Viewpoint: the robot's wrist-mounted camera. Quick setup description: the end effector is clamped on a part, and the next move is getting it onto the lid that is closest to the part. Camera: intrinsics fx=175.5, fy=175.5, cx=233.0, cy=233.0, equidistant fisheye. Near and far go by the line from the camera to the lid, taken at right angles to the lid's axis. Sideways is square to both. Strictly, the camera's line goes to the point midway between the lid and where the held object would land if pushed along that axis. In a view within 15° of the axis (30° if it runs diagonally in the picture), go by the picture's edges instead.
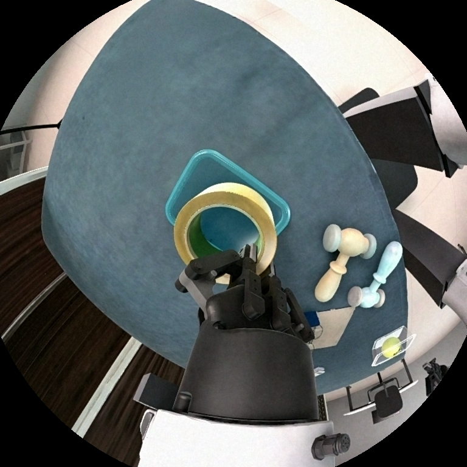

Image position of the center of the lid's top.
(223, 214)

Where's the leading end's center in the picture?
(229, 225)

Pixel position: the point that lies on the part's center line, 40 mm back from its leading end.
(224, 240)

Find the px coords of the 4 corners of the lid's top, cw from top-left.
(200, 145), (295, 213), (242, 271), (161, 216)

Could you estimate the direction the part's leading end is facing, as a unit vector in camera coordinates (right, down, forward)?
[0.13, -0.43, 0.90]

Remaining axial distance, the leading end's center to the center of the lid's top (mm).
Hard to tell from this far: roughly 0 to 23 mm. A closer look would settle it.

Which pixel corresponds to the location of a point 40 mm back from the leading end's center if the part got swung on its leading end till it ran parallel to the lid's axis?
(224, 240)

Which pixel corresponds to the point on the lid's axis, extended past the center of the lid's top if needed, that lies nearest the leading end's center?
(222, 215)

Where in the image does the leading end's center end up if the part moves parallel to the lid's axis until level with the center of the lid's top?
(230, 224)

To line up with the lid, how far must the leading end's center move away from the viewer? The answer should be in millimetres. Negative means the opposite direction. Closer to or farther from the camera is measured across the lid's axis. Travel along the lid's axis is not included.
-8

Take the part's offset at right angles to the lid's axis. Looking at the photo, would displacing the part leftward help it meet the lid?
Yes
